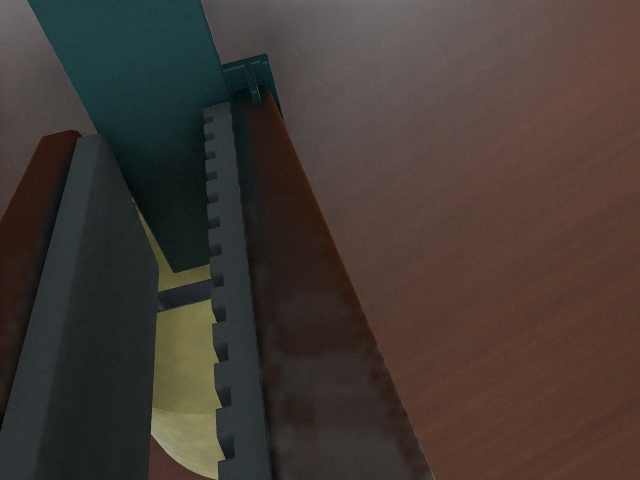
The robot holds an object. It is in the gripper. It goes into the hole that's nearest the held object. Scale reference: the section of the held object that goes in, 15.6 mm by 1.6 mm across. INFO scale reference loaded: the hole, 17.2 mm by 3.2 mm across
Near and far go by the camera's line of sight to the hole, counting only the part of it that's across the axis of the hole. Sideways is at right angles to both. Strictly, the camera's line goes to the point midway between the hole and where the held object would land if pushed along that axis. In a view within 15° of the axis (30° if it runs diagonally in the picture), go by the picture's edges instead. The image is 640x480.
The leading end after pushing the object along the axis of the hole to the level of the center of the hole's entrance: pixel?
[239, 297]
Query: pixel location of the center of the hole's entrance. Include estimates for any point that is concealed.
[210, 289]
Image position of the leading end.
[225, 256]
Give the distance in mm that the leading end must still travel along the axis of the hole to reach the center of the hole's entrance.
13 mm
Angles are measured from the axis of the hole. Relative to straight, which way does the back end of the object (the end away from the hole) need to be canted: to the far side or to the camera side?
Camera side
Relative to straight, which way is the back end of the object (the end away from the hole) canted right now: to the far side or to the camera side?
Far side
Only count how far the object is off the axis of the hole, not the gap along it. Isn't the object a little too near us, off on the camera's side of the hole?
Yes
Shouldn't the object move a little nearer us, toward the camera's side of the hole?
No
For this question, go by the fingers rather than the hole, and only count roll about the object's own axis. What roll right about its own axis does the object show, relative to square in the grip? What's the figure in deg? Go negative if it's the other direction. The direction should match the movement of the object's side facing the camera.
1
